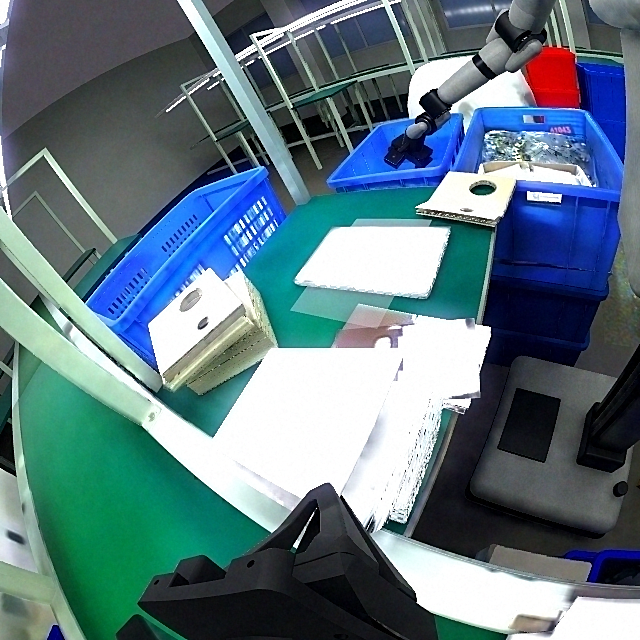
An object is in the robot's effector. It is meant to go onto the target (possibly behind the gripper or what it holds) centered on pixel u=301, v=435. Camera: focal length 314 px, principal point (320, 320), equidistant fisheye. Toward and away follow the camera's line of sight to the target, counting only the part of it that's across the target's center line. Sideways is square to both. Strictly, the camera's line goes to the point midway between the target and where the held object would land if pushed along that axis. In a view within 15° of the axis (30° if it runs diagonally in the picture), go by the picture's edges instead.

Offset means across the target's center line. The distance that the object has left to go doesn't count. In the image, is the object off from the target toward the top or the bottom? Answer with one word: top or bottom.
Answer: top
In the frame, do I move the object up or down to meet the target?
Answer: down
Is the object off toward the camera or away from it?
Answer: away
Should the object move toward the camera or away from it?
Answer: toward
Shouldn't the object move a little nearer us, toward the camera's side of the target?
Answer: Yes
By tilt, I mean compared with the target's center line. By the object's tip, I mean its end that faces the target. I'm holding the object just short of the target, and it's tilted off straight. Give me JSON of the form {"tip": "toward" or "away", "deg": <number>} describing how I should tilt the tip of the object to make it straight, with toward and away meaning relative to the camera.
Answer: {"tip": "away", "deg": 16}
